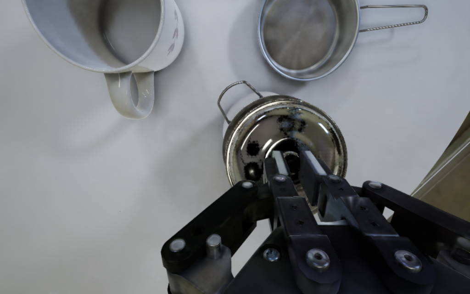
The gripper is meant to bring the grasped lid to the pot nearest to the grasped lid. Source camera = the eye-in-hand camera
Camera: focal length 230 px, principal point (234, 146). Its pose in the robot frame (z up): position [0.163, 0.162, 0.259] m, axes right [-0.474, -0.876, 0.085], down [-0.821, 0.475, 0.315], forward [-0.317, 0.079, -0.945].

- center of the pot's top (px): (275, 149)
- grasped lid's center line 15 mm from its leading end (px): (289, 163)
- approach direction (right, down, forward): [-0.09, -0.32, 0.95]
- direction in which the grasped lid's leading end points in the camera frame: [0.02, -0.05, 1.00]
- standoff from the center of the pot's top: 26.7 mm
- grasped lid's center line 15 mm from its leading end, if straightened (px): (291, 168)
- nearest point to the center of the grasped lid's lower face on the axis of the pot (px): (284, 160)
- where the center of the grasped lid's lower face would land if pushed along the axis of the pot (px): (276, 149)

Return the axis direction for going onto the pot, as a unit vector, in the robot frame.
[0.00, 0.00, -1.00]

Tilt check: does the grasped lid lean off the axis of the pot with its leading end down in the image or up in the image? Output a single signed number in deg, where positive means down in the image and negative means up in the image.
+16

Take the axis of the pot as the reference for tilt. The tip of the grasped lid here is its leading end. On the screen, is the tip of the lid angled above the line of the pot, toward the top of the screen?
No

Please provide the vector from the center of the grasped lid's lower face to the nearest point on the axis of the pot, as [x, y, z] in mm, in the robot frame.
[0.7, 0.8, 0.0]

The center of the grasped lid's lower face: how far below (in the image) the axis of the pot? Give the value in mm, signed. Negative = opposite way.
+0.2

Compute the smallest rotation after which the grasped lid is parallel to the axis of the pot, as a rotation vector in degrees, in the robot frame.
[-2, -17, 0]

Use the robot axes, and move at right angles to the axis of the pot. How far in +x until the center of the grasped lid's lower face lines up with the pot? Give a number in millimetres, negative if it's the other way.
+0.7

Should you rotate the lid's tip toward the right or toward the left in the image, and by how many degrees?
Toward the left, 6°

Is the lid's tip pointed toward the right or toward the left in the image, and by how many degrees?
Toward the right, 6°
